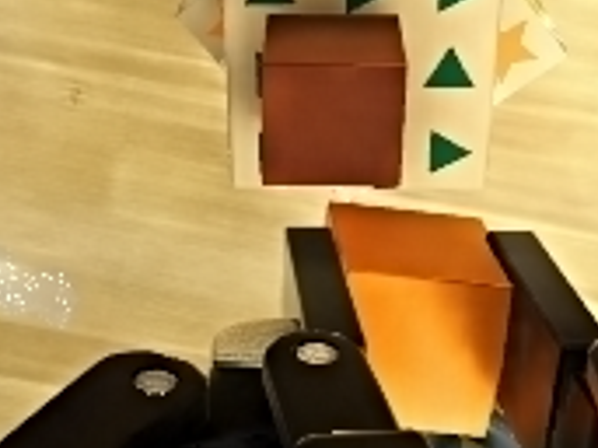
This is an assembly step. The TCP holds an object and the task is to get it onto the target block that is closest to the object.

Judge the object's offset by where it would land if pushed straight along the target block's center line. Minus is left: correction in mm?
-8.4 mm

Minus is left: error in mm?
8.4 mm

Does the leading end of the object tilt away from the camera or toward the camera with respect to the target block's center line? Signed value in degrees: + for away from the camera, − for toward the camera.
+7

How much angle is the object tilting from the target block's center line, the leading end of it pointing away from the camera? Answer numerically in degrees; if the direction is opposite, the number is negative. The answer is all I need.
+7

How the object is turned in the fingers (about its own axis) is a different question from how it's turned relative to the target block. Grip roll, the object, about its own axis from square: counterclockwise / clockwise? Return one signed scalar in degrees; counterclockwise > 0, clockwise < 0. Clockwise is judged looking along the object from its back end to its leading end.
-6

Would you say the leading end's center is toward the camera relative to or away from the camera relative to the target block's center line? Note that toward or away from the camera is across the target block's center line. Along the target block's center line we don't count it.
away

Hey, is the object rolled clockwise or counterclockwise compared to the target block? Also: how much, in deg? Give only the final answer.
clockwise, 9°

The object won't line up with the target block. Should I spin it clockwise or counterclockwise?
Spin it 9° counterclockwise.

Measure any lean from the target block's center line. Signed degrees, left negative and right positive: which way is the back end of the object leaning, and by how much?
+6°

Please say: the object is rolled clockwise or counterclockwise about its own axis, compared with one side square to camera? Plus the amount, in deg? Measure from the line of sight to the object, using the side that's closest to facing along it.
clockwise, 28°
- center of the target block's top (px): (332, 127)
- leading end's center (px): (390, 278)
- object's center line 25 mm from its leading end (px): (418, 355)
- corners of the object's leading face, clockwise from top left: (327, 199), (481, 216), (450, 352), (303, 336)
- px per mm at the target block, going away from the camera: 5.0
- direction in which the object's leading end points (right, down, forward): [-0.01, -0.38, 0.93]
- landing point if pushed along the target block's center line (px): (383, 203)
